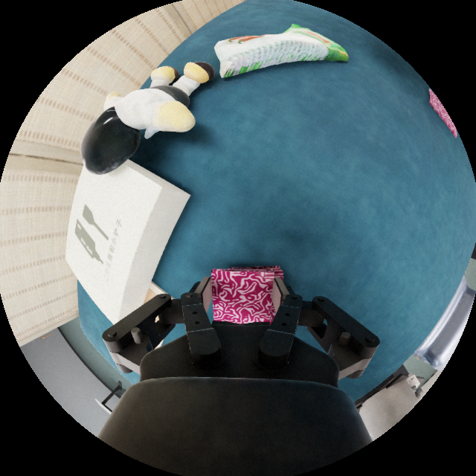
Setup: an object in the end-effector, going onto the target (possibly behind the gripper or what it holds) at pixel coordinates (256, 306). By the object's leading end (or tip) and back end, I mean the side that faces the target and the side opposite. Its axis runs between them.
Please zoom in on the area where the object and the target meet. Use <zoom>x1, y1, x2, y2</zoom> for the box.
<zoom>160, 200, 310, 350</zoom>
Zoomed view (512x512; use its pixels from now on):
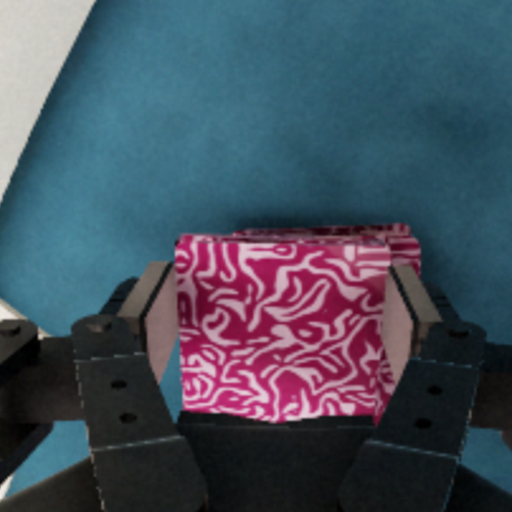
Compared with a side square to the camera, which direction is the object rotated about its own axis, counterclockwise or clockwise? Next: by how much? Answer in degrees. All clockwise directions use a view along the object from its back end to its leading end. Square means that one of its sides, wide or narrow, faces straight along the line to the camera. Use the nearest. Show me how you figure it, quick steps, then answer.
Across its leading end, its midline runs from x=181, y=364 to x=373, y=370
Square to the camera, that would run from x=181, y=364 to x=373, y=370
So it's rolled about 0°
=> 0 degrees
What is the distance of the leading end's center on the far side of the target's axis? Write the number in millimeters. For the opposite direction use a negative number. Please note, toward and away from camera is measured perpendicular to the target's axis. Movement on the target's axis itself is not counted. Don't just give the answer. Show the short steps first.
Leading end at x=277, y=369, target at x=328, y=361
Gap along the axis ≈ 18.6 mm
Pushed straight on, it lands at x=288, y=340
Its miss has a component of 10.7 px towards the camera
Scale that way ≈ 2.58 px/mm
Offset = 10.7 / 2.58 = 4.1 mm
=> -4.1
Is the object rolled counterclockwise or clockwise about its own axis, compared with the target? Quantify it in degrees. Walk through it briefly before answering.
Across its leading end, its midline runs from x=181, y=364 to x=373, y=370
Matched to the target, that would run from x=182, y=371 to x=373, y=363
So it's rolled about 5° clockwise
=> 5 degrees clockwise
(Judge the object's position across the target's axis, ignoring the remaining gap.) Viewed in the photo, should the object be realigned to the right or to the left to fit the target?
Right
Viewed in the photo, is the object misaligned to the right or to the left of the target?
Left
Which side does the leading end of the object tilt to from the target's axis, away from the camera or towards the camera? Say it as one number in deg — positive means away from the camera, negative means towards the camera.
-1
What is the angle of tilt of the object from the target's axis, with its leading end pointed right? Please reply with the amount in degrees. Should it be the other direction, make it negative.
-10
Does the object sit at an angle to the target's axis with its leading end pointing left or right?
Left
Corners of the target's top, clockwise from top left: x=231, y=236, x=421, y=234, x=411, y=462, x=252, y=455
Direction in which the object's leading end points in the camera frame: [0.04, -0.20, 0.98]
